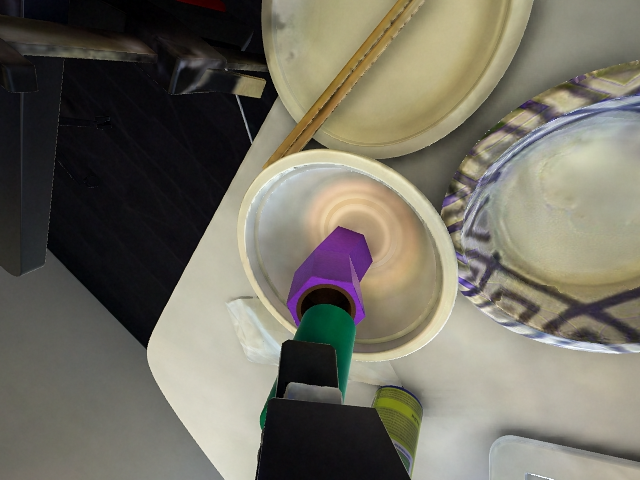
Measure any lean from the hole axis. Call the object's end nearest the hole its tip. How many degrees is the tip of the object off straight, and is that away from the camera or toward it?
4.7°, toward the camera
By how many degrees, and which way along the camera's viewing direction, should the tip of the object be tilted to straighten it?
4.7° away from the camera
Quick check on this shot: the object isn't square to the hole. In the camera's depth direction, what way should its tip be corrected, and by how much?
Away from the camera, 4.7°
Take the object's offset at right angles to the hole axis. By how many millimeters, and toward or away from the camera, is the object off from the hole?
3 mm toward the camera.
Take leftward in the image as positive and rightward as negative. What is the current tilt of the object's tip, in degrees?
-10.0°
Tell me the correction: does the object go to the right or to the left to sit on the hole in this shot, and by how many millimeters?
To the left, 2 millimeters
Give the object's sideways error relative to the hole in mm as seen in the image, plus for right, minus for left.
+2 mm
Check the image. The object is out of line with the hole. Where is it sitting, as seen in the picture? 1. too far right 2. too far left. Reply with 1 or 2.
1
